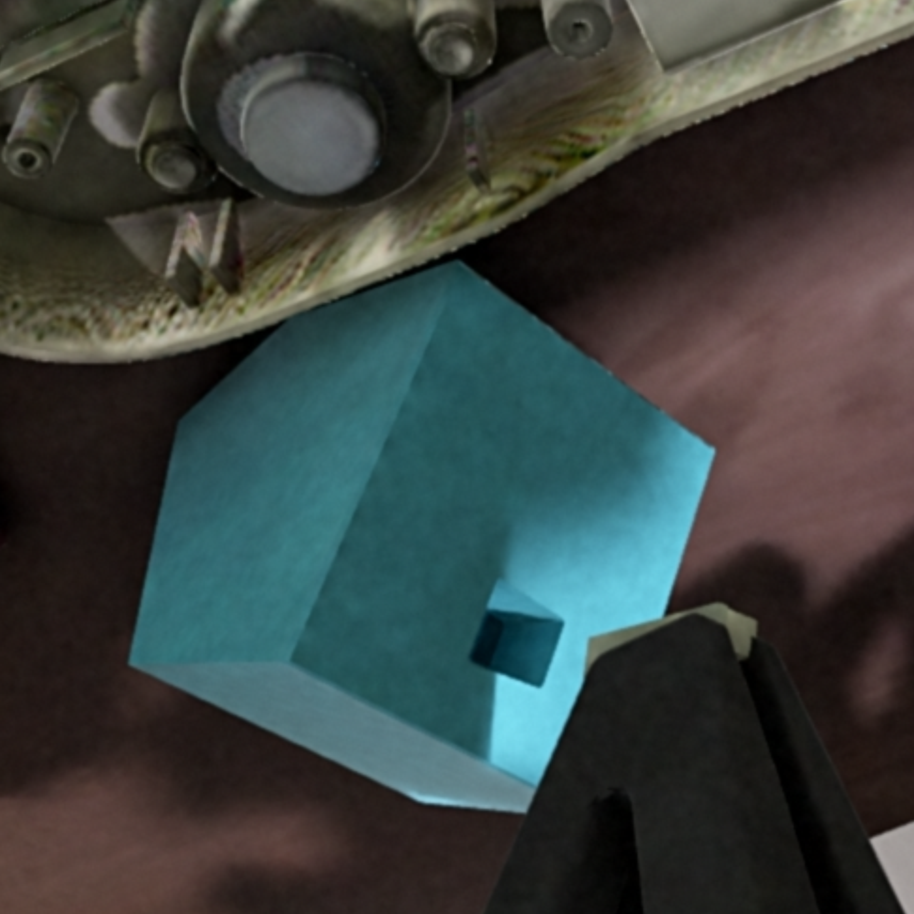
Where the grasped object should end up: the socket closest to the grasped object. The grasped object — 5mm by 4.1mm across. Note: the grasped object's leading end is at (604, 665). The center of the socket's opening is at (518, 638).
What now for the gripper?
Swing the grasped object's tail end 8° toward the bottom of the picture, pivoting on its leading end. Twist it 8° clockwise, as seen from its tail end. Shift the grasped object 2.8 mm toward the top of the picture and 2.8 mm away from the viewer. Then slide it straight in.

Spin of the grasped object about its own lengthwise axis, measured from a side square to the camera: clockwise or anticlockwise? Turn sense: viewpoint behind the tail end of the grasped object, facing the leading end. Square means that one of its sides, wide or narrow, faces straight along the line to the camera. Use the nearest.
Clockwise
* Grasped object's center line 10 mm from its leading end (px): (676, 648)
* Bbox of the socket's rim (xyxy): [469, 578, 563, 687]
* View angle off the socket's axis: 37°
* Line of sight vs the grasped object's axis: 40°
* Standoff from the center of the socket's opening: 16.9 mm
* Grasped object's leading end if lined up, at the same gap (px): (627, 634)
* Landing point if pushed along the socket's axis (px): (496, 666)
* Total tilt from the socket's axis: 8°
